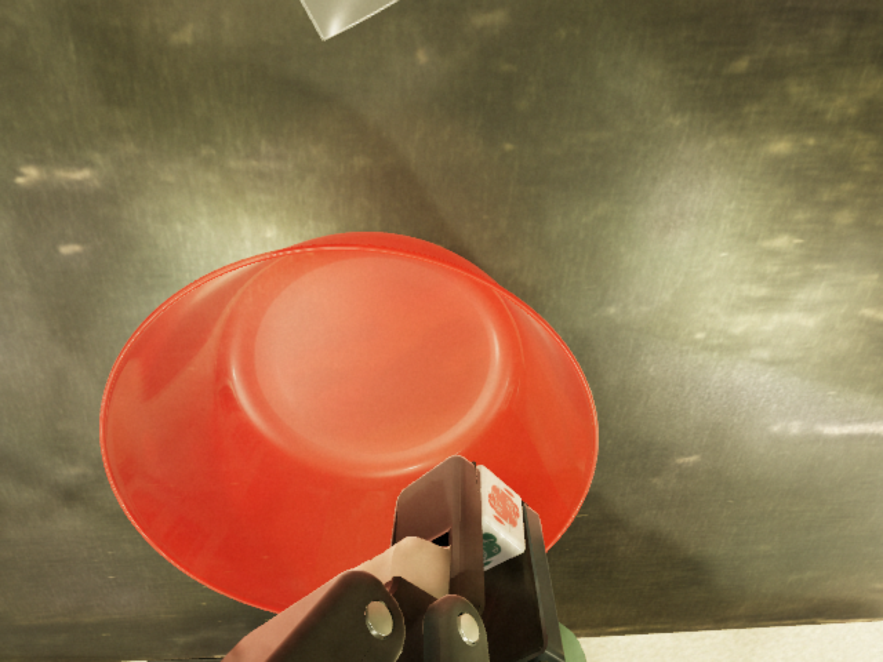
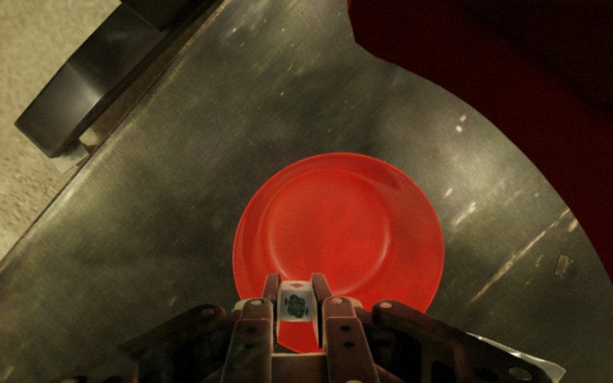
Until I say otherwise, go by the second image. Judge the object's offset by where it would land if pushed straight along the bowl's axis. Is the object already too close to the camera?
No

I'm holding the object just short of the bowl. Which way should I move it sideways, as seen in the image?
Right.

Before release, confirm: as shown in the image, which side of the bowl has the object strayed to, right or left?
Left

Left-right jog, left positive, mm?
-27.2 mm

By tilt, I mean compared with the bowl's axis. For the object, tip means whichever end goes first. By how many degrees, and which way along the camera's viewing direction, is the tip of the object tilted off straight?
6° away from the camera
